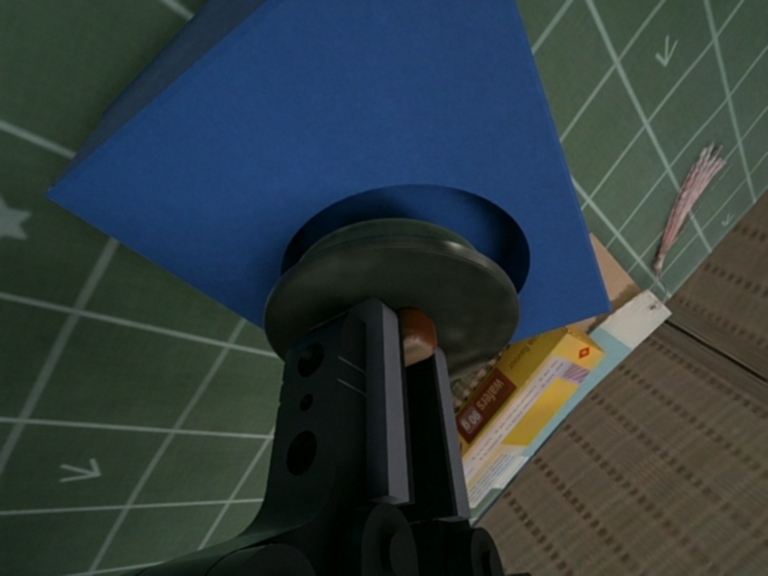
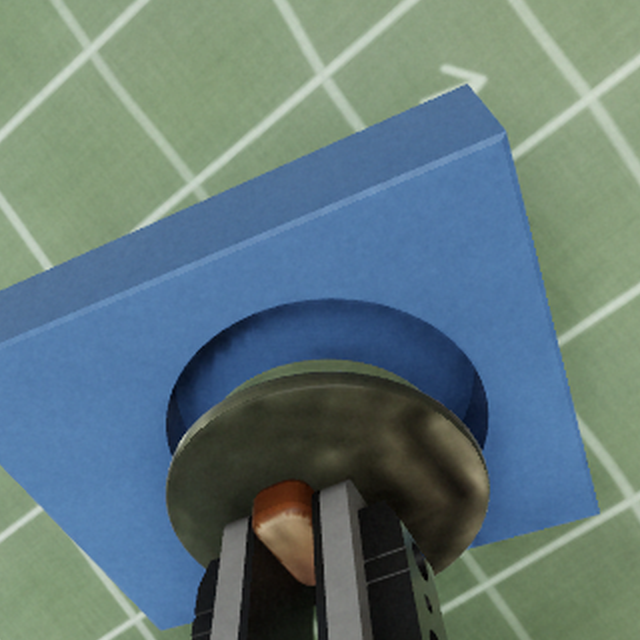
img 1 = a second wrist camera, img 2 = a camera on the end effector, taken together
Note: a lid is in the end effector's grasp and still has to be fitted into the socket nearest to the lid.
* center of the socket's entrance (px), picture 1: [405, 285]
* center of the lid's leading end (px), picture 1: [389, 290]
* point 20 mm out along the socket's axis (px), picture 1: [411, 352]
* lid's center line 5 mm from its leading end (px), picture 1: [390, 305]
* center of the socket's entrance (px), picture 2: [326, 438]
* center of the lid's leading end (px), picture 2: [324, 458]
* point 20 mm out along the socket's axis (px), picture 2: [331, 514]
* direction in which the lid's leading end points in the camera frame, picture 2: [0.02, -0.61, 0.79]
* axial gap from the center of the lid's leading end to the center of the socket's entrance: 0.001 m
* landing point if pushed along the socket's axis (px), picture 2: [323, 453]
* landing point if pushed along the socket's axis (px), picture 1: [389, 286]
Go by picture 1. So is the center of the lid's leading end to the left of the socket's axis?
yes
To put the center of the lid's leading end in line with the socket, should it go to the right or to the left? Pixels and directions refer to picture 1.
right
